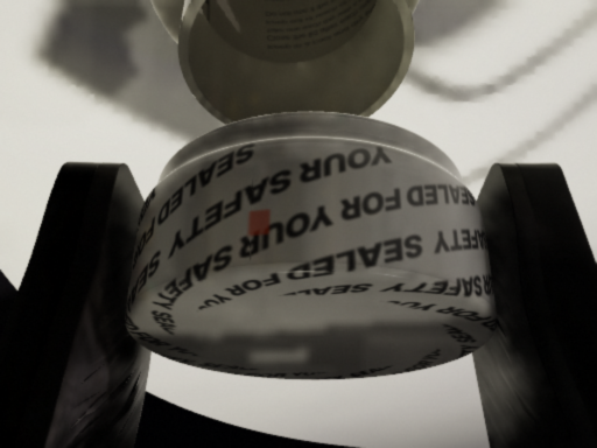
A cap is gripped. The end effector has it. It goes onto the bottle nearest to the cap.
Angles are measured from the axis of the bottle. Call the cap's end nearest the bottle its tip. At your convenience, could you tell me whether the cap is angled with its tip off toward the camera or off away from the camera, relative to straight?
Toward
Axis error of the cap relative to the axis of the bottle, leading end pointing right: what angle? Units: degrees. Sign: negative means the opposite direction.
6
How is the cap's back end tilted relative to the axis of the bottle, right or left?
left
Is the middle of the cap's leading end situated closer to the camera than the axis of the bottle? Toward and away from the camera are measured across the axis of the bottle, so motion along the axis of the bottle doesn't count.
no
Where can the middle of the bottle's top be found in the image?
(297,60)
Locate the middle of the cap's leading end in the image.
(309,205)
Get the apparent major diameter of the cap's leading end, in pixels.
306 px
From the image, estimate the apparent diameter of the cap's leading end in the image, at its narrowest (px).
155 px
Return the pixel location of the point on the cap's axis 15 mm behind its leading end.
(309,321)
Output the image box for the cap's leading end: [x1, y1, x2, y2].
[158, 108, 463, 264]
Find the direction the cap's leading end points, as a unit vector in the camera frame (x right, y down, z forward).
[0.01, -0.89, 0.46]
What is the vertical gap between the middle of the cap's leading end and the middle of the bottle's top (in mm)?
21.7 mm
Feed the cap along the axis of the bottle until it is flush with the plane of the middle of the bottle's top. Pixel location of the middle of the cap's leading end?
(296,86)
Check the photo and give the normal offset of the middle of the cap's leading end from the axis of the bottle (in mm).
4.6 mm
